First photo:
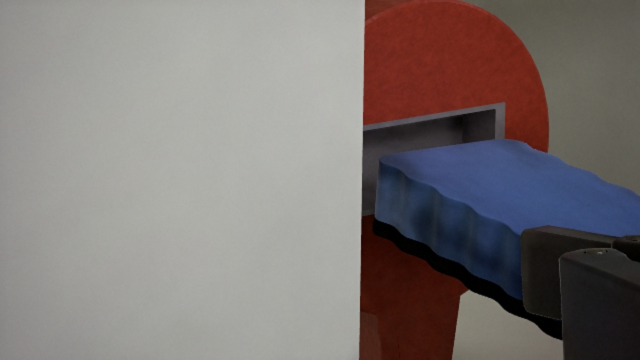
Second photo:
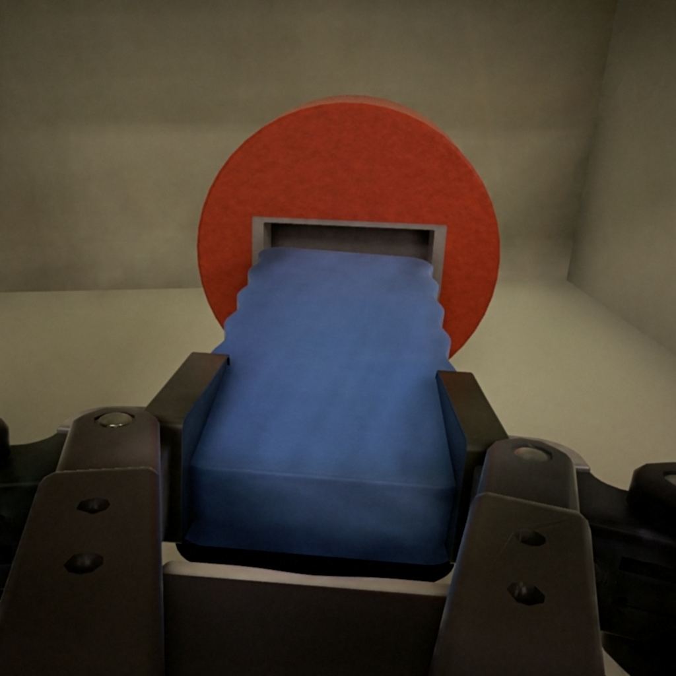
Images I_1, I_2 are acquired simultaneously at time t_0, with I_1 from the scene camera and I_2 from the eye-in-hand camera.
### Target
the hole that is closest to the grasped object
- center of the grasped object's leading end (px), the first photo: [437, 181]
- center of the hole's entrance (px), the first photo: [421, 160]
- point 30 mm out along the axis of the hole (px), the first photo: [481, 184]
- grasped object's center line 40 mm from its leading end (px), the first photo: [520, 224]
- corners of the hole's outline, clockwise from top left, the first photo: [345, 133], [495, 108], [493, 185], [345, 214]
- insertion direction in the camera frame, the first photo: [-0.53, -0.24, 0.81]
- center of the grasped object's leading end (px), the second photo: [342, 284]
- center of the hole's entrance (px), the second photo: [346, 263]
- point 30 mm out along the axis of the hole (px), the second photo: [342, 295]
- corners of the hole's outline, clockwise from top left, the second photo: [262, 222], [434, 229], [428, 302], [263, 294]
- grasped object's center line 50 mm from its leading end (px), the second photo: [333, 363]
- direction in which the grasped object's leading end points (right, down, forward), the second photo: [0.05, -0.46, 0.89]
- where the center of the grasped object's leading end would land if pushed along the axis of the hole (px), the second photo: [344, 275]
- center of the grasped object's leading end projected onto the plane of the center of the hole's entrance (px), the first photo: [419, 174]

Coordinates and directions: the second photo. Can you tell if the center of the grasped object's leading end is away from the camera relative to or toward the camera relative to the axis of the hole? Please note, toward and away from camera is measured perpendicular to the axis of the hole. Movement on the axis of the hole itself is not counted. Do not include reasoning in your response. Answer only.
away

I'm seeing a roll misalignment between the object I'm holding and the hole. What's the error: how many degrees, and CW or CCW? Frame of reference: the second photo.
2° CW

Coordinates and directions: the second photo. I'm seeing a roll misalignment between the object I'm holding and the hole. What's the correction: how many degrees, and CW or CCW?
2° CCW

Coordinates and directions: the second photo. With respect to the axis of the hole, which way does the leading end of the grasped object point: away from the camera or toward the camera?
toward

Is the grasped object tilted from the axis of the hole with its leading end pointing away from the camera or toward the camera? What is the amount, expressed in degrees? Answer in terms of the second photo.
toward, 3°

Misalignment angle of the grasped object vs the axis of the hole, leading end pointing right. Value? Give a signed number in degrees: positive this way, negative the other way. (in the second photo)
-1

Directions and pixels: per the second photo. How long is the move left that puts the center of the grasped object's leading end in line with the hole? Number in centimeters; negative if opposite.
-0.03

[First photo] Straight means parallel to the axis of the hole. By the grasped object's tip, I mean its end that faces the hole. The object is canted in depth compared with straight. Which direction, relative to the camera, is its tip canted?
Toward the camera

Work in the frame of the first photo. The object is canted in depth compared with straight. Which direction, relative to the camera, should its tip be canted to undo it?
Away from the camera
